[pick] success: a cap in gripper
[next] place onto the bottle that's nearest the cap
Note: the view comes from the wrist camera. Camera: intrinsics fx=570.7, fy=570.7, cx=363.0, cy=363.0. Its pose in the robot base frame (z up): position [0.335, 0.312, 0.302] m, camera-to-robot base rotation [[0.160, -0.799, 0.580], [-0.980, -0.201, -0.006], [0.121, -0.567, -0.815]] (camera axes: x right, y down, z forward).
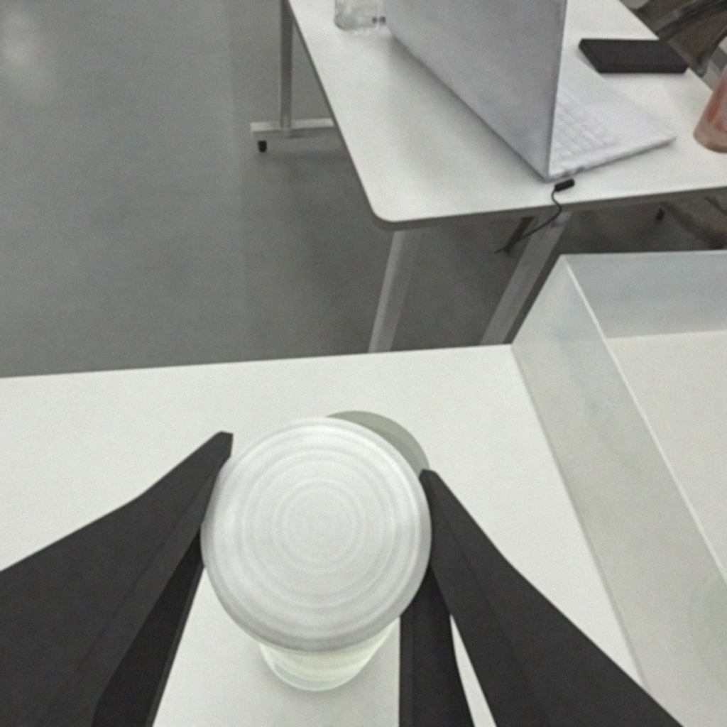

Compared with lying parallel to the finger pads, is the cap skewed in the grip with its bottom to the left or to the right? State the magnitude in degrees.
2° right

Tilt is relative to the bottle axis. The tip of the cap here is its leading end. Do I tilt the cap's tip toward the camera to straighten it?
Yes.

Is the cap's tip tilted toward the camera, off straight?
No.

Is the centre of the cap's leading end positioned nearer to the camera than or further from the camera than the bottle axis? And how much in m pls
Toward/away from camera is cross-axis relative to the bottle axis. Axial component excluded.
0.0211 m nearer

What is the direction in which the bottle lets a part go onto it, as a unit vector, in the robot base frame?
[0.00, 0.00, -1.00]

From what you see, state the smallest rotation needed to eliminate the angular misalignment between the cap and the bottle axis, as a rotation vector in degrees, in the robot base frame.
[-3, 8, 0]

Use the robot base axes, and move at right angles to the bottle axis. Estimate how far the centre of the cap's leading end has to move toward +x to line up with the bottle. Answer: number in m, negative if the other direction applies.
0.0209

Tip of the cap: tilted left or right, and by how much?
Left by 3°

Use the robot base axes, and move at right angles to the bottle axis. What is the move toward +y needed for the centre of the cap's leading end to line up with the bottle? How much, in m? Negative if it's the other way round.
-0.0069
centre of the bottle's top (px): (359, 474)
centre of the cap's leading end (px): (314, 536)
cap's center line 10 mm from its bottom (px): (318, 526)
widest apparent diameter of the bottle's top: 149 px
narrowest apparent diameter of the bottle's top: 138 px
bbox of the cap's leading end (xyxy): [205, 435, 417, 654]
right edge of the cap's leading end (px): (416, 561)
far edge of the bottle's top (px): (373, 411)
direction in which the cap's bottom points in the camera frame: [-0.14, 0.44, 0.89]
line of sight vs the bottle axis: 25°
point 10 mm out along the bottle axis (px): (364, 456)
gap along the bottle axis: 0.0146 m
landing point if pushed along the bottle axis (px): (311, 558)
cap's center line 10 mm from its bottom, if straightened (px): (317, 518)
